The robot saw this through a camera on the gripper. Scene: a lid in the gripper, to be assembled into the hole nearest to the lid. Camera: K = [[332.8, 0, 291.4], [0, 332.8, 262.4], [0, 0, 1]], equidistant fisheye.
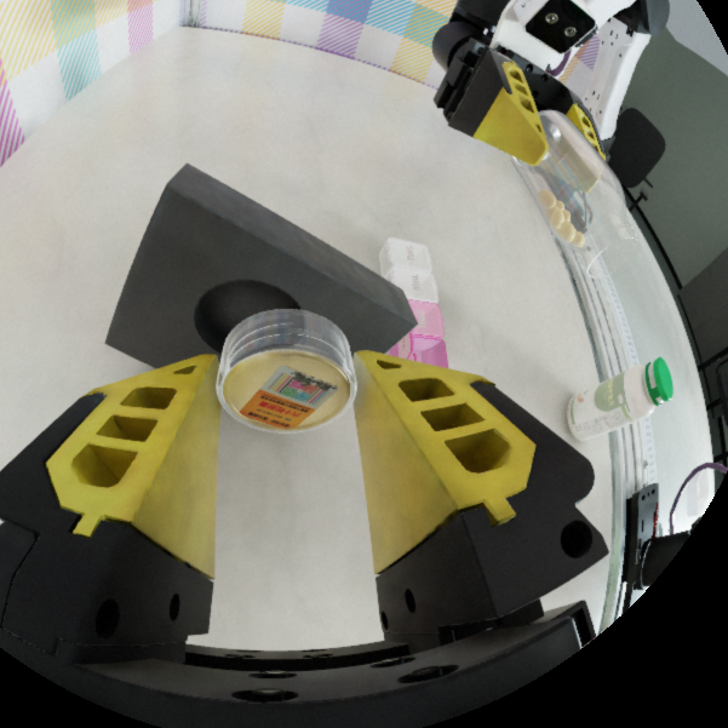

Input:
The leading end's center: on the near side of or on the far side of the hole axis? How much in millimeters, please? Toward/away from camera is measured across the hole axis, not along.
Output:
Near side, 4.4 mm
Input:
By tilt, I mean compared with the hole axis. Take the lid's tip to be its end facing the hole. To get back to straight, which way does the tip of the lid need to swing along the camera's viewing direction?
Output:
Toward the camera
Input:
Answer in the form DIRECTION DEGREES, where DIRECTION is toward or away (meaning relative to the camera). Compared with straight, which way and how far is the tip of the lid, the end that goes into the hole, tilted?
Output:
away 4
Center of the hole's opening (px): (248, 325)
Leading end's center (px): (286, 359)
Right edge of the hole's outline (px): (304, 328)
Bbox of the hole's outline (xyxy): [194, 279, 304, 361]
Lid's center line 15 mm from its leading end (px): (286, 397)
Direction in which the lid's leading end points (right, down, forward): [-0.02, -0.47, 0.88]
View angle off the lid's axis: 45°
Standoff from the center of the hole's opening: 18.7 mm
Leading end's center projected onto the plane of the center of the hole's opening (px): (286, 318)
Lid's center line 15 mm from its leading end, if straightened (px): (286, 399)
